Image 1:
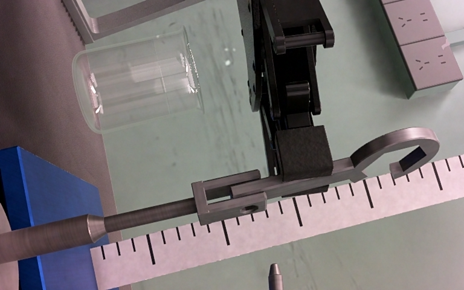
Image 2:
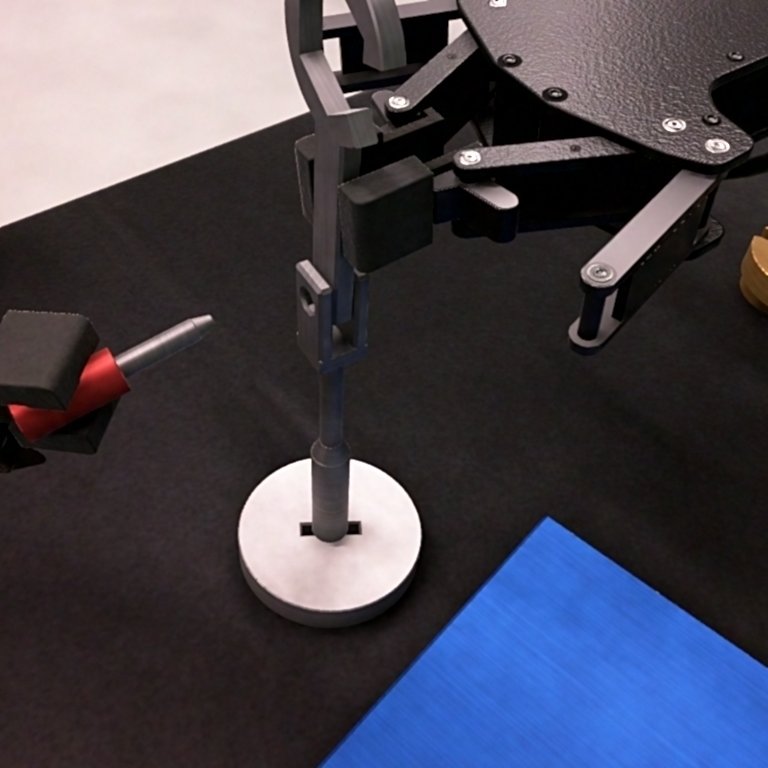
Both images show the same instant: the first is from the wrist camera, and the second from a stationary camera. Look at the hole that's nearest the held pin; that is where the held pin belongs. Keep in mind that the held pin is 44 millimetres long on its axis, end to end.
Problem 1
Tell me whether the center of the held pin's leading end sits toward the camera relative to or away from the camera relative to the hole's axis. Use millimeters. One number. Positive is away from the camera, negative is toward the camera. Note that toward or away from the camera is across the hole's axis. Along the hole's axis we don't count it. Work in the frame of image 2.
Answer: -2.4
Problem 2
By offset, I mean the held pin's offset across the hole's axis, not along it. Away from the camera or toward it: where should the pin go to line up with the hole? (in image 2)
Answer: Away from it
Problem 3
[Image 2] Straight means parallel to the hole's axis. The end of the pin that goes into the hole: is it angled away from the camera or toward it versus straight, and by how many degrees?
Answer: Toward the camera, 6°
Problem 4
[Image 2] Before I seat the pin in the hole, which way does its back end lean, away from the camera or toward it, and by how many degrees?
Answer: Away from the camera, by 6 degrees.
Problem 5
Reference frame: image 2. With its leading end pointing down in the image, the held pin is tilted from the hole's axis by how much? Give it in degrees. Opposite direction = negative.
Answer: -8
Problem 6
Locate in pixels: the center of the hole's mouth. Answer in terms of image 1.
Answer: (249, 209)
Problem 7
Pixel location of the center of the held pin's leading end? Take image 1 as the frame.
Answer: (274, 264)
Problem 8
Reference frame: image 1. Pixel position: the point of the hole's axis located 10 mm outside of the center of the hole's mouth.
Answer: (255, 234)
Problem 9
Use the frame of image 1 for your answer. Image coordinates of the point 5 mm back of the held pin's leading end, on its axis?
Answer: (275, 278)
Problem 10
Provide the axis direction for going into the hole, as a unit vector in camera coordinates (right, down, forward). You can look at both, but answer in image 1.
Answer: [-0.22, -0.85, 0.48]
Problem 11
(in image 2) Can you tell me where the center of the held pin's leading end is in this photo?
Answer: (213, 320)
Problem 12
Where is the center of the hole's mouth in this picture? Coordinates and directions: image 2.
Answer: (307, 301)
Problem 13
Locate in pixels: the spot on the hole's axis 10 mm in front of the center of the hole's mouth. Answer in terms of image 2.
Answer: (267, 315)
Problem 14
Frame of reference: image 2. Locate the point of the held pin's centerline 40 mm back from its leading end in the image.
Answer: (35, 412)
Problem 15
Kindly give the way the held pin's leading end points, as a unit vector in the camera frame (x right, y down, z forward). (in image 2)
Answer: [0.84, -0.48, 0.26]
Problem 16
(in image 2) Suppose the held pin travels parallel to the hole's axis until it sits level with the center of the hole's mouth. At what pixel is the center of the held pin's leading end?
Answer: (306, 287)
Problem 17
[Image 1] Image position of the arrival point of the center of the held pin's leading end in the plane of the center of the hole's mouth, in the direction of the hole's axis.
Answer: (258, 206)
